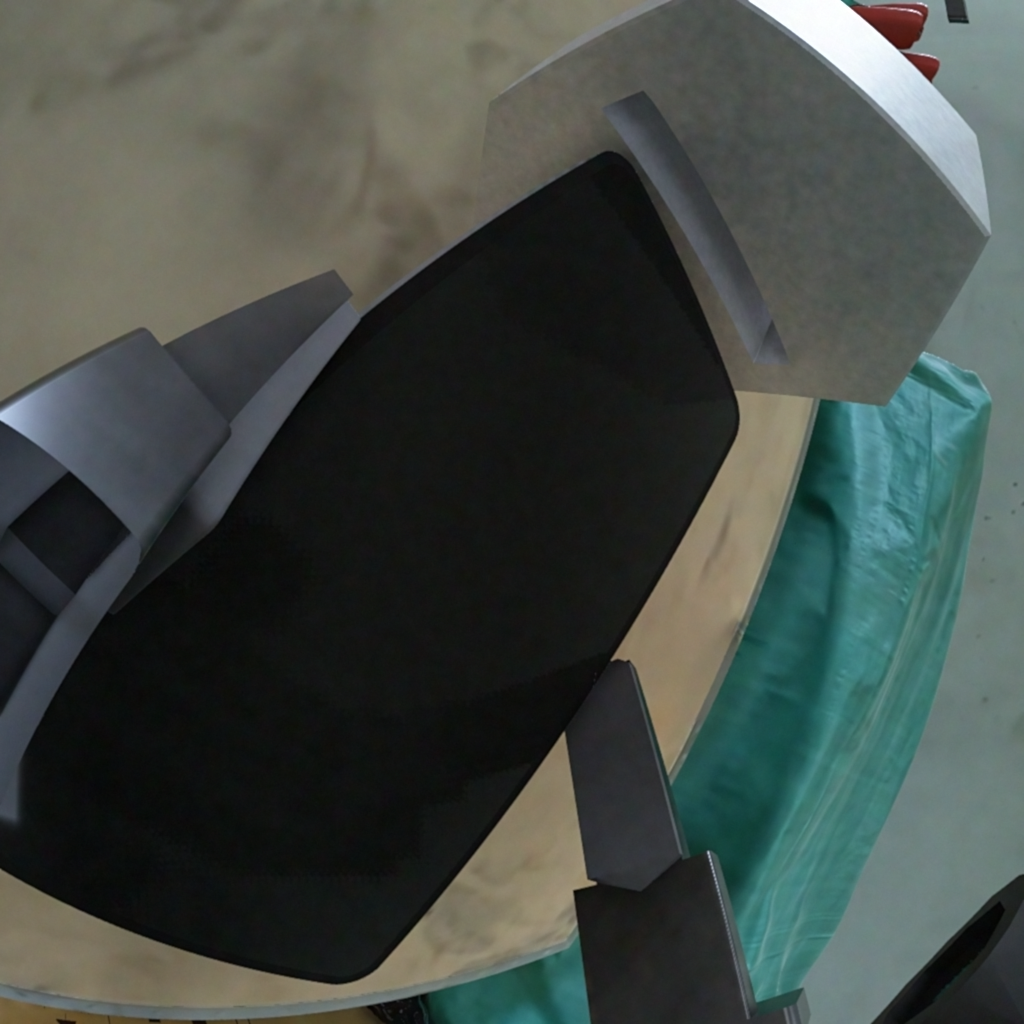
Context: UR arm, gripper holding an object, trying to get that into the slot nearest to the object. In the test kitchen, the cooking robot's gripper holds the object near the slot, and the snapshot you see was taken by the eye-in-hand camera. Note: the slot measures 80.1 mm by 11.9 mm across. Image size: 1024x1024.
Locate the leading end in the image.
[678, 295]
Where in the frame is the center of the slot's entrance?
[714, 246]
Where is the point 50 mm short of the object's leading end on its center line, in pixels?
[573, 429]
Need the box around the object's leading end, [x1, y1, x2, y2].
[594, 155, 741, 411]
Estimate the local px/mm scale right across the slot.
4.4
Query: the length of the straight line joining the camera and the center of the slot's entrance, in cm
12.6 cm
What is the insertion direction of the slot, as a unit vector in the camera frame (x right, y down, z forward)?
[0.51, -0.84, 0.17]
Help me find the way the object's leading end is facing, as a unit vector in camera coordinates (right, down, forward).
[0.57, -0.73, 0.38]
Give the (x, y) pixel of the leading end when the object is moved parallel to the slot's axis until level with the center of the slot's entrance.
[691, 272]
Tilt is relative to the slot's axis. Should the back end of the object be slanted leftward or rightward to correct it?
It should be slanted rightward.
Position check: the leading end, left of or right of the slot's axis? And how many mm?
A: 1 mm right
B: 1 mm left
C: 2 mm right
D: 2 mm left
D
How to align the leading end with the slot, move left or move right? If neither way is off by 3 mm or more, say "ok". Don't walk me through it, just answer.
ok
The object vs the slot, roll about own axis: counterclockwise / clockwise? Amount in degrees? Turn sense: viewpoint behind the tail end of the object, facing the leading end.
Counterclockwise, 1°
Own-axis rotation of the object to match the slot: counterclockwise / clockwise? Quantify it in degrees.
Clockwise, 1°
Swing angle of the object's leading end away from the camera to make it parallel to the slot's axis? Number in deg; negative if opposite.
-13
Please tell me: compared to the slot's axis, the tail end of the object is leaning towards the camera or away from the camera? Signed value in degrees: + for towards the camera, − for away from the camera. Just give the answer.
13
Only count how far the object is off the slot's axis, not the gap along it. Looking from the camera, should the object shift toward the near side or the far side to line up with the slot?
Near side
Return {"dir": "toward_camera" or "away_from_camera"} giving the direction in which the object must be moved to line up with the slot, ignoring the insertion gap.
{"dir": "toward_camera"}
